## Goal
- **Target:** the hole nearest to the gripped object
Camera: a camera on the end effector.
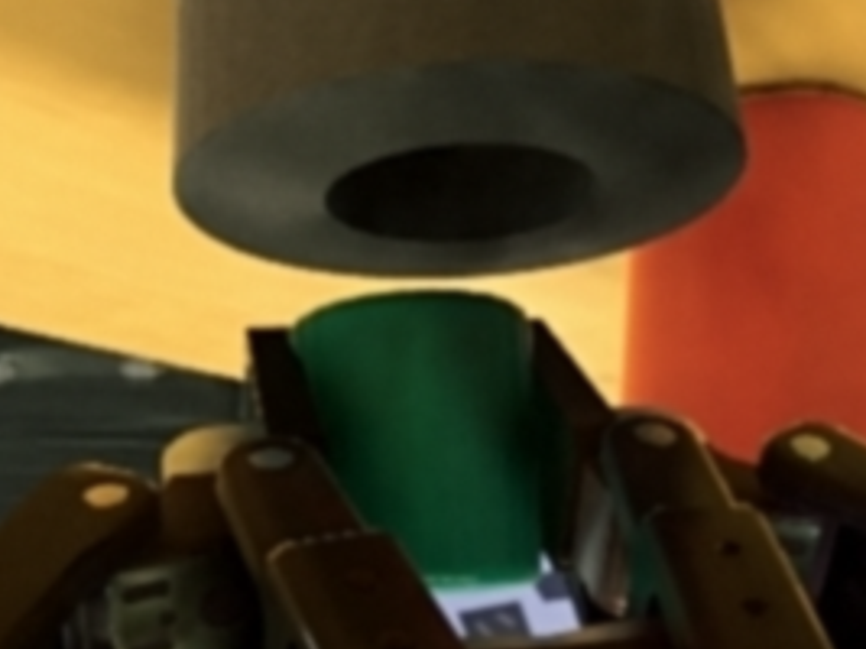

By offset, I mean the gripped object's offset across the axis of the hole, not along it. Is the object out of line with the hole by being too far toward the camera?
No
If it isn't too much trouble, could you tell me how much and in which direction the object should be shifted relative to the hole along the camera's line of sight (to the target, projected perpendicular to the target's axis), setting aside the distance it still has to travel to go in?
14 mm toward the camera
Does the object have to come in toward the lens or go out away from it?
in
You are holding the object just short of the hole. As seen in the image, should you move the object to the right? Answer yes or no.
Yes
